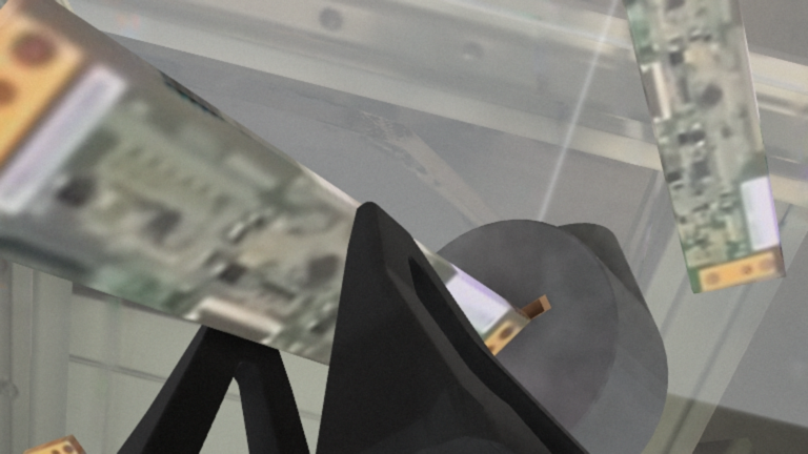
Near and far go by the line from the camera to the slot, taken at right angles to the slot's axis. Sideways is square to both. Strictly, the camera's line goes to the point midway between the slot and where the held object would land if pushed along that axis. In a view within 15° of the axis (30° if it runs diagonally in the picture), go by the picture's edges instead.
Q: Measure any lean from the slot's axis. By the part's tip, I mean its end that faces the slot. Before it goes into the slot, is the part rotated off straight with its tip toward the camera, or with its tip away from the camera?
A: It's rotated with its tip away from the camera.
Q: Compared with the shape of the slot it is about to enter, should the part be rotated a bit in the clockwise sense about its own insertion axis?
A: Yes
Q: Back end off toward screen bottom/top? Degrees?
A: Toward screen bottom, 3°
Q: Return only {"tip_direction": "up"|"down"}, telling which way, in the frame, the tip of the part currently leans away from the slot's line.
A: {"tip_direction": "up"}
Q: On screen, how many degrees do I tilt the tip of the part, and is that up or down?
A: 3°, down
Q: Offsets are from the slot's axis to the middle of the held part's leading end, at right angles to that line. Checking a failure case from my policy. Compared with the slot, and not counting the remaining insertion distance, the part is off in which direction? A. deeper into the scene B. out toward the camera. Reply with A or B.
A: B
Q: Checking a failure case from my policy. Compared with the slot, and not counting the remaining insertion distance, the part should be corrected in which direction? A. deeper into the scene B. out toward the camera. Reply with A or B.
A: A
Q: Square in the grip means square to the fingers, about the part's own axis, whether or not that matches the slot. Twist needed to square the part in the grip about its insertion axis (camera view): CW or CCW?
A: CW
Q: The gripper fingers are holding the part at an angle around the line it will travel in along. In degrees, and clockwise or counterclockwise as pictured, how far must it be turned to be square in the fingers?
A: 16 degrees, clockwise
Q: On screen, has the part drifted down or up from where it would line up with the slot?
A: Down
